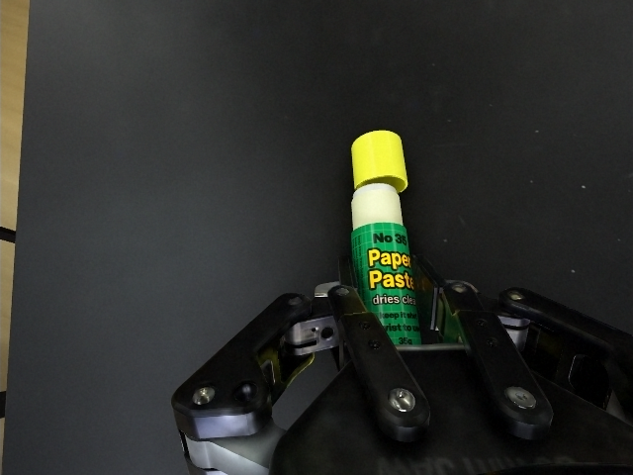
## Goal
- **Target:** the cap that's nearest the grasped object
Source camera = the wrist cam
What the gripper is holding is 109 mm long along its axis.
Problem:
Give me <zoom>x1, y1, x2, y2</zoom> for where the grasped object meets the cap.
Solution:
<zoom>270, 140, 490, 360</zoom>
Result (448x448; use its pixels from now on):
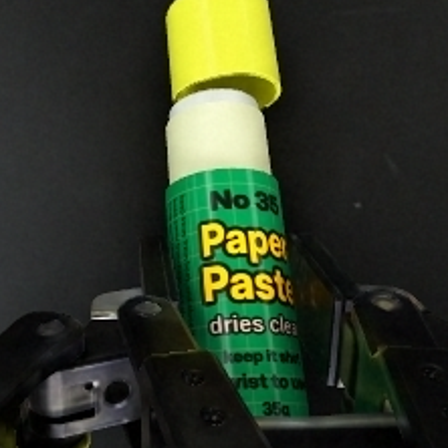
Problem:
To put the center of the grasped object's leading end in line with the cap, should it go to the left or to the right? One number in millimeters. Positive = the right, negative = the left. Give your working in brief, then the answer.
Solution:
Leading end at [213, 110], cap at [226, 98]
Gap along the axis ≈ 3.9 mm
Pushed straight in, it lands at [211, 98]
Its miss has a component of 14.6 px to the left
Scale that way ≈ 3.59 px/mm
Offset = 14.6 / 3.59 = 4.1 mm
Answer: +4.1
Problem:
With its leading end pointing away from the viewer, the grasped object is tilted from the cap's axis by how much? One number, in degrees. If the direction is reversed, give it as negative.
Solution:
+4
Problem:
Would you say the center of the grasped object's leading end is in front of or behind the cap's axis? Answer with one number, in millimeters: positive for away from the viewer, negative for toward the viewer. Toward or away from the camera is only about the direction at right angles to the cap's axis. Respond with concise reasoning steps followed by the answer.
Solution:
Leading end at [213, 110], cap at [226, 98]
Gap along the axis ≈ 3.9 mm
Pushed straight in, it lands at [211, 98]
Its miss has a component of 2.8 px toward the viewer
Scale that way ≈ 1.53 px/mm
Offset = 2.8 / 1.53 = 1.8 mm
Answer: -1.8
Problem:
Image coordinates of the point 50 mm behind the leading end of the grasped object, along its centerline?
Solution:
[229, 282]
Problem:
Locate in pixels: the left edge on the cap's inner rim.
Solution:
[177, 105]
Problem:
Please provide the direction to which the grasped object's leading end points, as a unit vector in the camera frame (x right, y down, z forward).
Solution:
[-0.02, -0.93, 0.37]
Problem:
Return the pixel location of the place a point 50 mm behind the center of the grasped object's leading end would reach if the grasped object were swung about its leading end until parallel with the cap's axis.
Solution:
[232, 285]
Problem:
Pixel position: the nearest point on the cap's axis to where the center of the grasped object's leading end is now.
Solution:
[227, 111]
